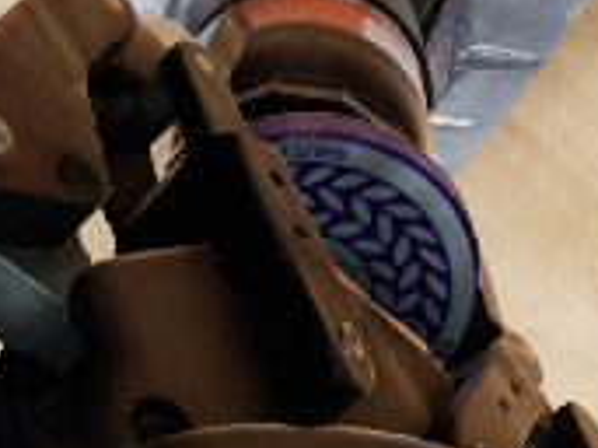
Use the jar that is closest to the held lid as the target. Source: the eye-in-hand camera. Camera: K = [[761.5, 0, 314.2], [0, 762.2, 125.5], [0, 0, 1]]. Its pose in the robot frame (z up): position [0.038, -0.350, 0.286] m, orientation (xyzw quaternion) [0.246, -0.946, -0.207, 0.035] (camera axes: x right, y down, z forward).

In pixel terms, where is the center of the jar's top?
(291, 214)
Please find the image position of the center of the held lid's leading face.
(307, 271)
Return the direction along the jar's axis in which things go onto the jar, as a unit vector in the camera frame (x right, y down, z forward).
[0.03, -0.41, 0.91]
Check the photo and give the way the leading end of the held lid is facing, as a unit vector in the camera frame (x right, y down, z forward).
[-0.03, -0.36, 0.93]
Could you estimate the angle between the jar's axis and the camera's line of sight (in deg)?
31.1°
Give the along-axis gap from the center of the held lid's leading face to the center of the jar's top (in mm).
25.7 mm
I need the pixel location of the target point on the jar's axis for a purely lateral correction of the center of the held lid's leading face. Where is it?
(282, 281)
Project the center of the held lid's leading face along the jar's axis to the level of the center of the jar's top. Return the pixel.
(312, 205)
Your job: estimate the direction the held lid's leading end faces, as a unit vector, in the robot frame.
[0.03, 0.08, -1.00]
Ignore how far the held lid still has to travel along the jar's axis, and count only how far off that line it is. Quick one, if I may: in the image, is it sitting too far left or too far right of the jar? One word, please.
right
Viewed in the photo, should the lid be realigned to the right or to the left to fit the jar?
Left
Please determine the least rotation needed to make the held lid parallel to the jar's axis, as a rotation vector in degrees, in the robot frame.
[-4, 2, 0]
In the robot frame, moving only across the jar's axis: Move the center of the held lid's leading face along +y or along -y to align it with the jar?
+y
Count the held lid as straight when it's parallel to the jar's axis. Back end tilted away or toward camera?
toward
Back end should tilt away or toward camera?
away
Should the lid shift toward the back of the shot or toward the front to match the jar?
Toward the back
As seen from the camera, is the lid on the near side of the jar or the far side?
near
